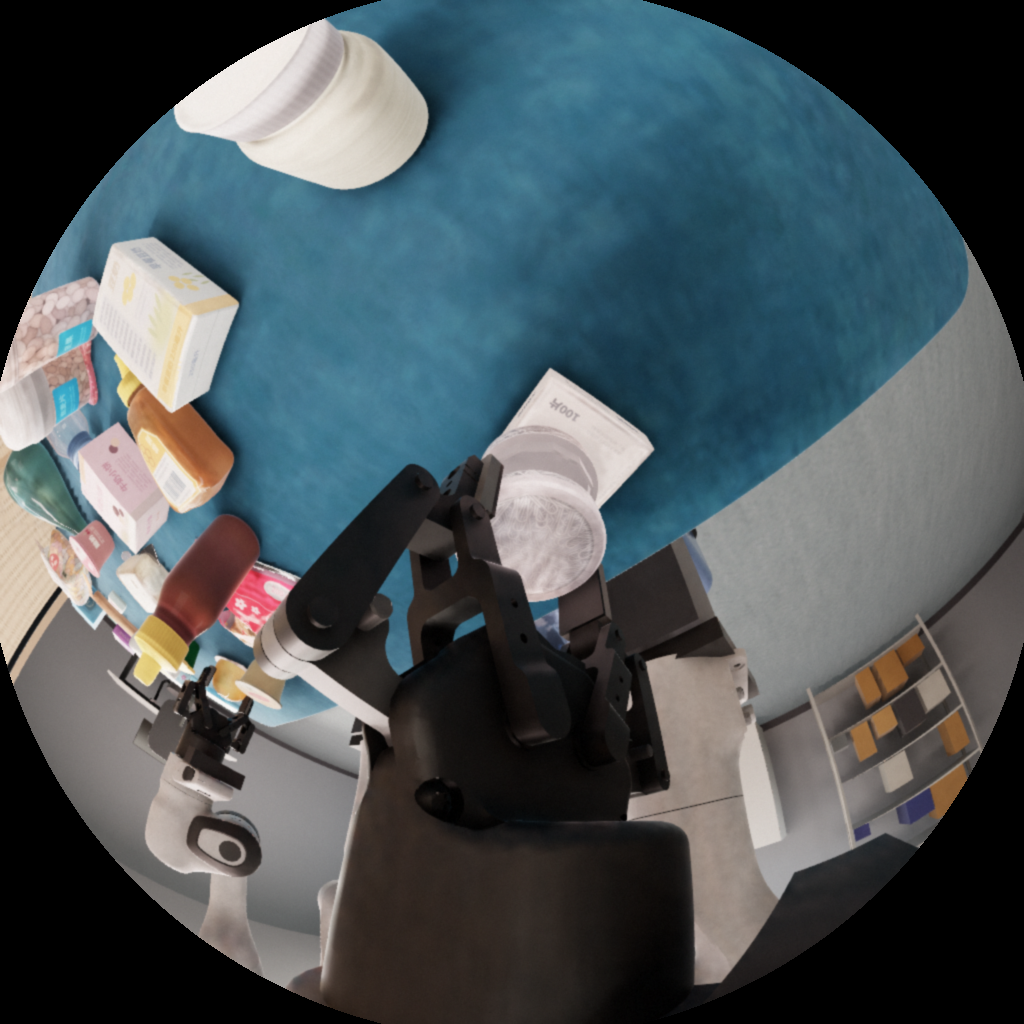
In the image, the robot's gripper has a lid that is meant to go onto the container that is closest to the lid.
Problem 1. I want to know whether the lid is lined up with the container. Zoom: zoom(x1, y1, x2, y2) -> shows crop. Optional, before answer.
zoom(410, 380, 650, 620)
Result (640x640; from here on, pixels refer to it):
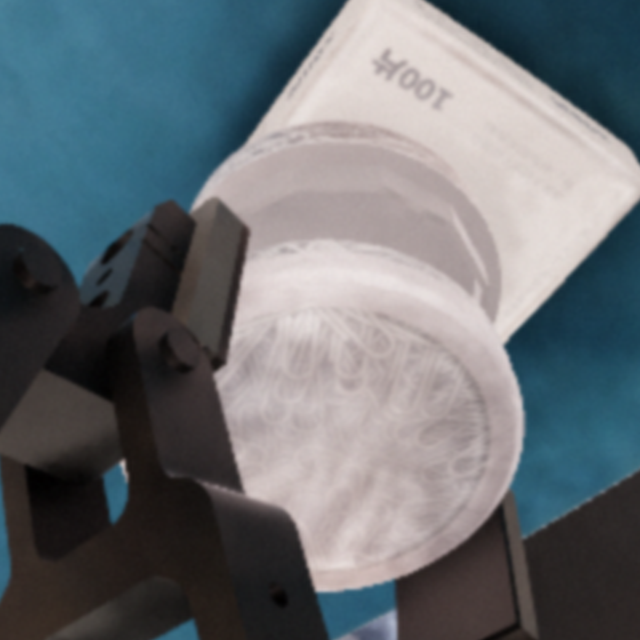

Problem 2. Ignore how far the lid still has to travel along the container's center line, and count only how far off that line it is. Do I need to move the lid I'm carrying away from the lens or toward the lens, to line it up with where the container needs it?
I need to move it toward the lens.

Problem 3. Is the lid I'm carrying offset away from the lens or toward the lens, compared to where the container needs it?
It's offset away from the lens.

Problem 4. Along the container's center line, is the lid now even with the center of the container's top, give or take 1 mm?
no

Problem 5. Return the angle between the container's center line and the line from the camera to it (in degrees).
34°

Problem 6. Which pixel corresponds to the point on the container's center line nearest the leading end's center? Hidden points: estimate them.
x=335, y=410

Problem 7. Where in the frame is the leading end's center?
x=320, y=416

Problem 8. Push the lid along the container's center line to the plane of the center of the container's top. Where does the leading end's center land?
x=322, y=325

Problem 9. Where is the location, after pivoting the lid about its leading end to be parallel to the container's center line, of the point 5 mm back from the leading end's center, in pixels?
x=319, y=436

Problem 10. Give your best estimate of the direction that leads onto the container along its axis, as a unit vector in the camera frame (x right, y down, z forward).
[0.05, -0.59, 0.81]

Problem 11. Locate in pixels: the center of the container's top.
x=336, y=320

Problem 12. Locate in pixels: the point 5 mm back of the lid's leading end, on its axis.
x=320, y=434

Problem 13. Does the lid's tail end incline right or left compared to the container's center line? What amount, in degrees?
right, 3°

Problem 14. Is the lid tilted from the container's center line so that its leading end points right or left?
left

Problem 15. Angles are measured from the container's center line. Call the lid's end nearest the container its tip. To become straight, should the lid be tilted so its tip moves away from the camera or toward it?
It should be tilted so its tip moves toward the camera.

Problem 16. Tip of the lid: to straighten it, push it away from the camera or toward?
Toward
